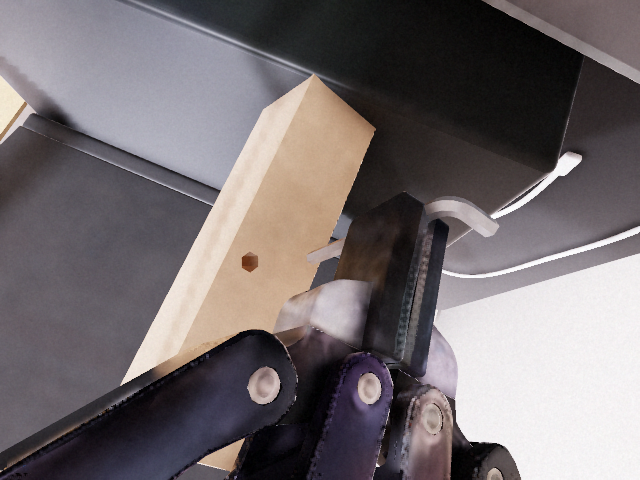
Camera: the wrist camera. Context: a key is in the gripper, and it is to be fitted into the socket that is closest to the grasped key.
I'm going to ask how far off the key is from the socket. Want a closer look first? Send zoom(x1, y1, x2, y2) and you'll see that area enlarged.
zoom(220, 170, 370, 320)
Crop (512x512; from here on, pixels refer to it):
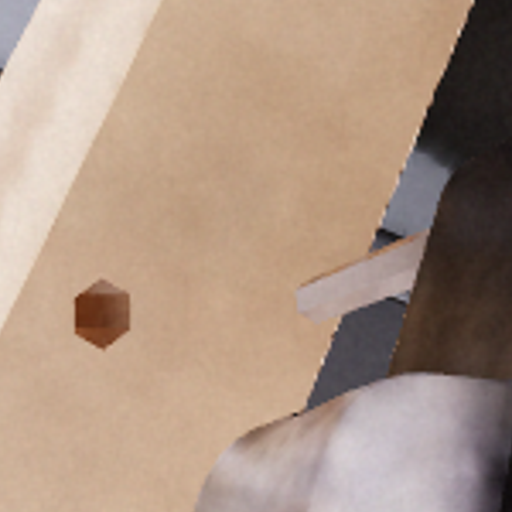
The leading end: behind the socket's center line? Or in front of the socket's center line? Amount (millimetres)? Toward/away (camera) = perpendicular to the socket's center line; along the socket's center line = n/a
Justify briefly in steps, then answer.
Leading end at [313, 300], socket at [102, 314]
Gap along the axis ≈ 29.5 mm
Pushed straight in, it lands at [175, 302]
Its miss has a component of 72.5 px away from the viewer
Scale that way ≈ 8.21 px/mm
Offset = 72.5 / 8.21 = 8.8 mm
Answer: 8.8 mm behind
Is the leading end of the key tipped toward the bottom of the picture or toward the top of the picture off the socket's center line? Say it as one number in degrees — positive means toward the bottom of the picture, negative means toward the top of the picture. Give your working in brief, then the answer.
Leading end at [313, 300]
10 mm back along its center line: [369, 279]
If it were straight, that would be at [372, 300]
The difference has a component of 21.2 px toward the top of the picture
At about 11.09 px/mm, that's 21.2 / 11.09 = 1.9 mm
Its tail end leans asin(1.9 / 10) = 11° that way, so its leading end points toward the bottom of the picture
Answer: 11
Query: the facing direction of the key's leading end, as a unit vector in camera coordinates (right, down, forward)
[-0.52, 0.23, 0.82]
